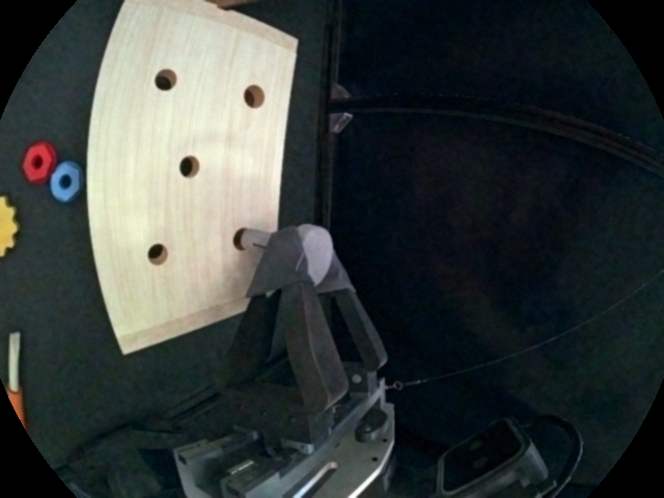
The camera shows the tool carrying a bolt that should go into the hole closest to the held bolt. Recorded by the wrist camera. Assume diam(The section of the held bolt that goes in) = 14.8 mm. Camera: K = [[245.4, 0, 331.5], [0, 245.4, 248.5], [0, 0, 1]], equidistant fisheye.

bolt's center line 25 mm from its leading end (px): (275, 247)
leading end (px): (249, 239)
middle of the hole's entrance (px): (243, 239)
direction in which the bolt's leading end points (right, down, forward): [-0.85, -0.21, 0.48]
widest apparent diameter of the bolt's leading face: 22 px
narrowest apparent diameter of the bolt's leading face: 16 px
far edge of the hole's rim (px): (251, 242)
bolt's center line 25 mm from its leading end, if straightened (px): (272, 249)
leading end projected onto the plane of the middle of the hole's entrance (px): (245, 237)
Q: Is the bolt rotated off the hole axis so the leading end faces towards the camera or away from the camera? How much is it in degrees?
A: towards, 5 degrees
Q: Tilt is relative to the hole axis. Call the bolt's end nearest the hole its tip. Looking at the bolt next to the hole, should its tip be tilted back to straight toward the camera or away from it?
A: Its tip should be tilted back away from the camera.
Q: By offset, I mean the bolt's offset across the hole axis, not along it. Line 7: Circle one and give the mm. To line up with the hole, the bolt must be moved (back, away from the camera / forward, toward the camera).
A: Forward, toward the camera, 2 mm
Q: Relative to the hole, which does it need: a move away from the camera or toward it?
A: toward
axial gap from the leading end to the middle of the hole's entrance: 4 mm
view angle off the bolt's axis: 42 degrees
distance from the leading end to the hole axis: 2 mm
